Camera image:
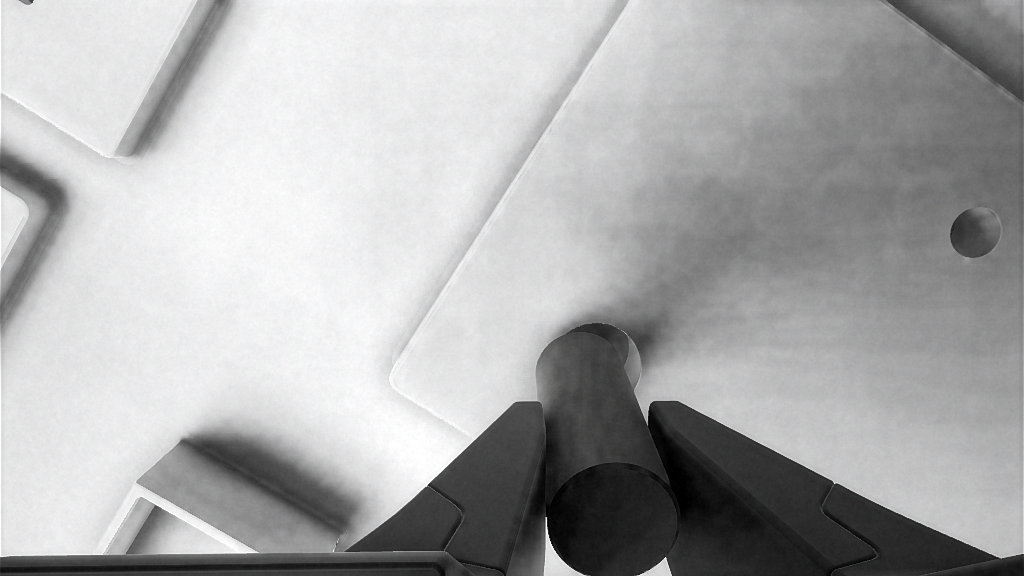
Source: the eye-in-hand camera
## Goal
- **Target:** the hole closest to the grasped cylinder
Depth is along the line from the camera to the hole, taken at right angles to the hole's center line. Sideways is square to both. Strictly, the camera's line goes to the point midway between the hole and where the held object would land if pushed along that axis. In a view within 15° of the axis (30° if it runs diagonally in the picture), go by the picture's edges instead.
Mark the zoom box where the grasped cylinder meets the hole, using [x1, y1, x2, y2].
[400, 226, 750, 576]
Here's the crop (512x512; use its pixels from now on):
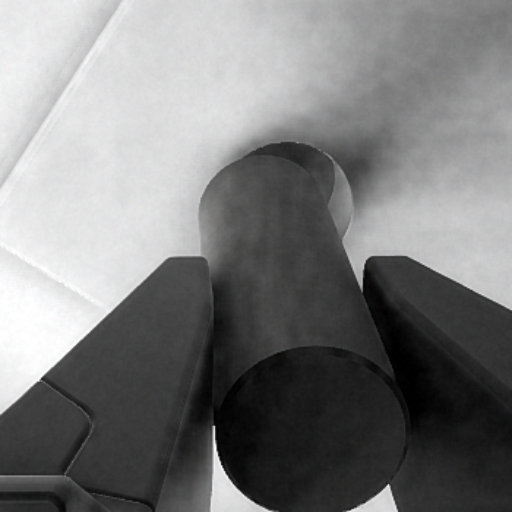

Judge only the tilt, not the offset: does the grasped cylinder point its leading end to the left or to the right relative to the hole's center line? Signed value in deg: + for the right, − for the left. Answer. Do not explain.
2

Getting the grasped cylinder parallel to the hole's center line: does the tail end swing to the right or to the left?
Right

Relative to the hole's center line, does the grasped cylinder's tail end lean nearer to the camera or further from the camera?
Further

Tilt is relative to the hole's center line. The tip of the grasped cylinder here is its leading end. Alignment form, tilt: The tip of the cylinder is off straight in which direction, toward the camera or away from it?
The tip is off straight by 4° toward the camera.

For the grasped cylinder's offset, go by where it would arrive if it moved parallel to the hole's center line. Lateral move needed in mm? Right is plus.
3.2 mm

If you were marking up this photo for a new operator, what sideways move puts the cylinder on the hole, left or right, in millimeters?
Right, 3.2 mm
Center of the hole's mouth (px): (286, 206)
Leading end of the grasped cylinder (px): (261, 214)
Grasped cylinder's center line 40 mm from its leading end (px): (299, 379)
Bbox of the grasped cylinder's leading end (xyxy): [198, 154, 325, 273]
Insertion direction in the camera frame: [-0.01, -0.18, 0.98]
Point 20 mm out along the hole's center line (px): (307, 259)
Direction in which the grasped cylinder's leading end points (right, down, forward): [0.00, -0.26, 0.97]
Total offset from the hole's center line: 3.3 mm
